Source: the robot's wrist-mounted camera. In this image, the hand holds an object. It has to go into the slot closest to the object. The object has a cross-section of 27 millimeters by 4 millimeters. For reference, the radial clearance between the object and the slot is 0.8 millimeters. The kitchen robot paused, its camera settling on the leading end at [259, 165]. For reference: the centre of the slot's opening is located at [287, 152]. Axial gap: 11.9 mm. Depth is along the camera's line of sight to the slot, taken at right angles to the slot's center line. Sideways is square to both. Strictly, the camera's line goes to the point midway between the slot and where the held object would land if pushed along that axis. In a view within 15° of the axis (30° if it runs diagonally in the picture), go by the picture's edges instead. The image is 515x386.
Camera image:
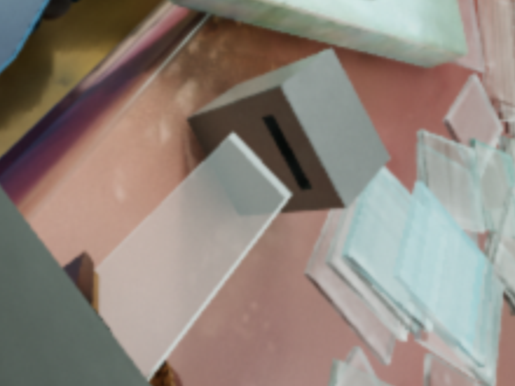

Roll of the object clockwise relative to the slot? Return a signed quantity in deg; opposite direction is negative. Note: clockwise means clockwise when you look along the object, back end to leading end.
-16.1

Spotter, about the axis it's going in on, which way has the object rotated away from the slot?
Counterclockwise

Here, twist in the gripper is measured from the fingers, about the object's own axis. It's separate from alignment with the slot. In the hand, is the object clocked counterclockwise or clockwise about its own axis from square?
Counterclockwise

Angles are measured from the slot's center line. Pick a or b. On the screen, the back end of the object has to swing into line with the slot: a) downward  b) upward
b

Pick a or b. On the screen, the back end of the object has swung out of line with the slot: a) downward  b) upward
a

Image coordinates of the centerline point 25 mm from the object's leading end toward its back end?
[212, 218]

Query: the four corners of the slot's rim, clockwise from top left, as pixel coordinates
[261, 117], [272, 114], [312, 189], [301, 190]

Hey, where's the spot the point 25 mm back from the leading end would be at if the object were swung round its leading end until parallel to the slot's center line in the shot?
[206, 210]

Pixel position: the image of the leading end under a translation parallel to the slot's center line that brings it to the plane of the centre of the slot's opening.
[281, 146]
